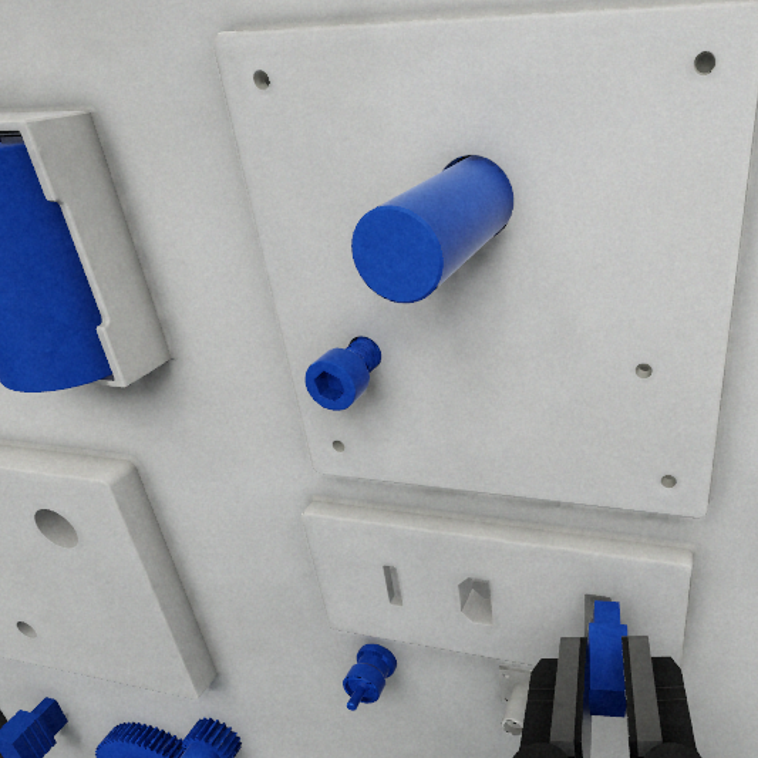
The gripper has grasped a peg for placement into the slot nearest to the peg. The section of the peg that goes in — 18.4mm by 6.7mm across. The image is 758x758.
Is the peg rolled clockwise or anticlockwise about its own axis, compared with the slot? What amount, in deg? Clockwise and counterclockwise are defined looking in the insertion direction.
clockwise, 2°
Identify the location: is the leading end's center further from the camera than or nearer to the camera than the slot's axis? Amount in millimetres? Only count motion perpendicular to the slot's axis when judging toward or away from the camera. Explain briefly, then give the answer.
Leading end at (604, 625), slot at (597, 620)
Gap along the axis ≈ 7.2 mm
Pushed straight in, it lands at (608, 607)
Its miss has a component of 15.7 px nearer to the camera
Scale that way ≈ 2.49 px/mm
Offset = 15.7 / 2.49 = 6.3 mm
Final answer: nearer, 6.3 mm
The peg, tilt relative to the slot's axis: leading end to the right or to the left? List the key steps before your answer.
Leading end at (604, 625)
20 mm back along its center line: (606, 684)
If it were straight, that would be at (592, 682)
The difference has a component of 13.9 px to the right
At about 4.04 px/mm, that's 13.9 / 4.04 = 3.4 mm
Its tail end leans asin(3.4 / 20) = 10° that way, so its leading end points to the left
Final answer: left
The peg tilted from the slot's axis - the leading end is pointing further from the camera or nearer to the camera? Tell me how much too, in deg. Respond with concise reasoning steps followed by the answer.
Leading end at (604, 625)
20 mm back along its center line: (606, 684)
If it were straight, that would be at (592, 682)
The difference has a component of 1.1 px nearer to the camera
At about 2.62 px/mm, that's 1.1 / 2.62 = 0.4 mm
Its tail end leans asin(0.4 / 20) = 1° that way, so its leading end points further from the camera
Final answer: further, 1°
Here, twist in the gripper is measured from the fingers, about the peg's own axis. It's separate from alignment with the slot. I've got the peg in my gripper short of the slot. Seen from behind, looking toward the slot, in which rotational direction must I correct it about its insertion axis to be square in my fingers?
Counter-clockwise
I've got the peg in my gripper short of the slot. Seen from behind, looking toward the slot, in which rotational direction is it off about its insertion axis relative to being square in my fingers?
Clockwise
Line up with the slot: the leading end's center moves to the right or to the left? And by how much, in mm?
left, 2.4 mm
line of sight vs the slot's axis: 46°
